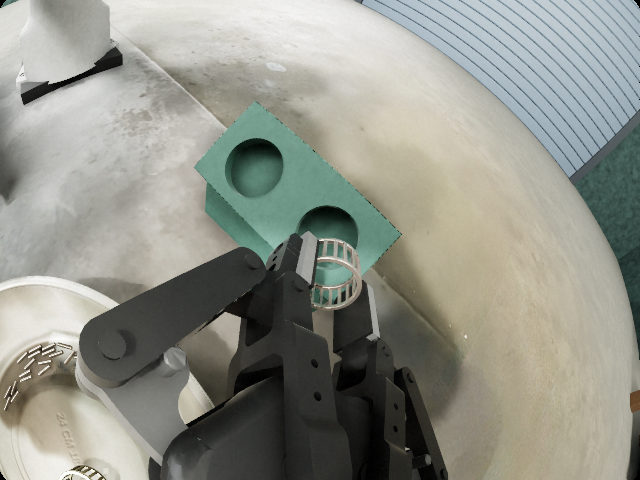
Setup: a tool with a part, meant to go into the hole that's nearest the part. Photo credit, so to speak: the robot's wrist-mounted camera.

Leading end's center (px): (328, 264)
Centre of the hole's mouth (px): (327, 237)
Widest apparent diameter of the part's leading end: 63 px
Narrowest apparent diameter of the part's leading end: 51 px
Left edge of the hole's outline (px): (294, 237)
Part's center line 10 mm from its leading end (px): (327, 276)
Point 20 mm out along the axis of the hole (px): (326, 239)
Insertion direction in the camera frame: [0.05, -0.04, 1.00]
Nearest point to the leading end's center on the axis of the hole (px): (326, 238)
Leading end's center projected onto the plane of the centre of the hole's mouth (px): (329, 260)

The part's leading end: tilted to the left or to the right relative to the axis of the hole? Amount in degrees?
2° right

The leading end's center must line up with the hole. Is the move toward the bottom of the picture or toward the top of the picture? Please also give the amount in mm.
13.5 mm up

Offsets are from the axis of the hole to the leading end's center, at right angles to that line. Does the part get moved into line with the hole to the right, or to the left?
left

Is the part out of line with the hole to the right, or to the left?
right

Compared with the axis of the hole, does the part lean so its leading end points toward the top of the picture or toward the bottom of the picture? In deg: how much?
29° up

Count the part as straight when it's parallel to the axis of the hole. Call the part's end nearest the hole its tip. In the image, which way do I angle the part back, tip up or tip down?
Tip down
